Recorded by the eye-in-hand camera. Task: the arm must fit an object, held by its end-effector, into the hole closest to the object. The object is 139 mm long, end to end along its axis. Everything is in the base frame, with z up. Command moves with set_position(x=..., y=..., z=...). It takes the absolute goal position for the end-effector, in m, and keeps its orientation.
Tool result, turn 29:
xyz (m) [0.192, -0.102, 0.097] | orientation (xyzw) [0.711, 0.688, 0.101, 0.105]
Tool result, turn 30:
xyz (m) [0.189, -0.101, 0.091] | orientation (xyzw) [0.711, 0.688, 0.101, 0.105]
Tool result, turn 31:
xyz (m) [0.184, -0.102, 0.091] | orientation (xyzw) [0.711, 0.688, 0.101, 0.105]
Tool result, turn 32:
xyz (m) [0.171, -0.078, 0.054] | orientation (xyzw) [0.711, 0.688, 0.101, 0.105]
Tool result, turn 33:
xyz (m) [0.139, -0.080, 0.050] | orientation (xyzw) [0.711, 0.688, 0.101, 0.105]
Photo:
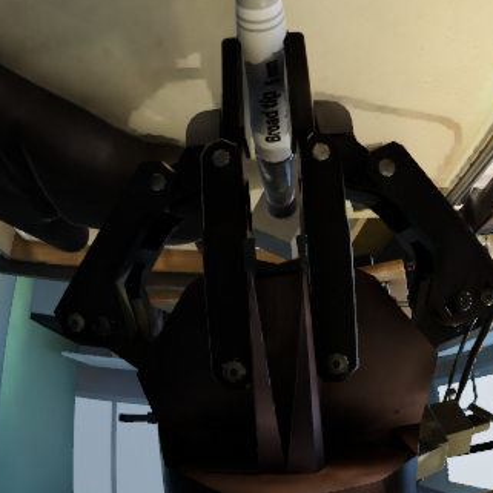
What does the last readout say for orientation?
[0.711, 0.688, 0.101, 0.105]
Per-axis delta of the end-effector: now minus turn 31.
[-0.045, 0.022, -0.041]
